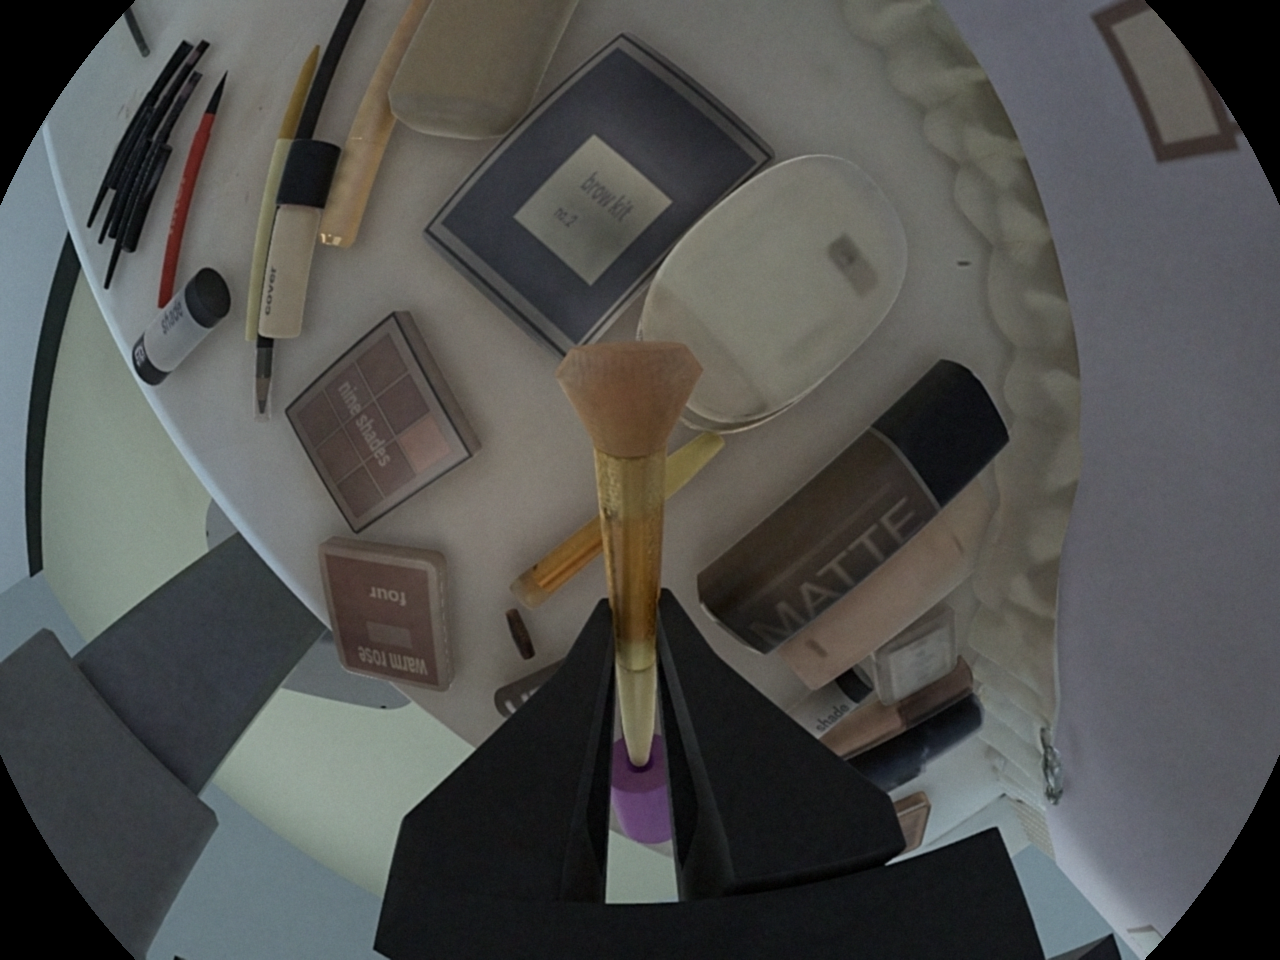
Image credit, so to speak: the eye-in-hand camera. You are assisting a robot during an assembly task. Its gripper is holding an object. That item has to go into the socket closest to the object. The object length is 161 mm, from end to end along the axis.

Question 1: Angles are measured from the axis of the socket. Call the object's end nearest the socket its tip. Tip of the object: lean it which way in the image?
Right
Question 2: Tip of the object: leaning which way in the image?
Left
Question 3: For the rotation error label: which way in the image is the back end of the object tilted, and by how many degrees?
Right, 3°
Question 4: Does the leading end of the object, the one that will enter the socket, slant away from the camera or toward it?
away
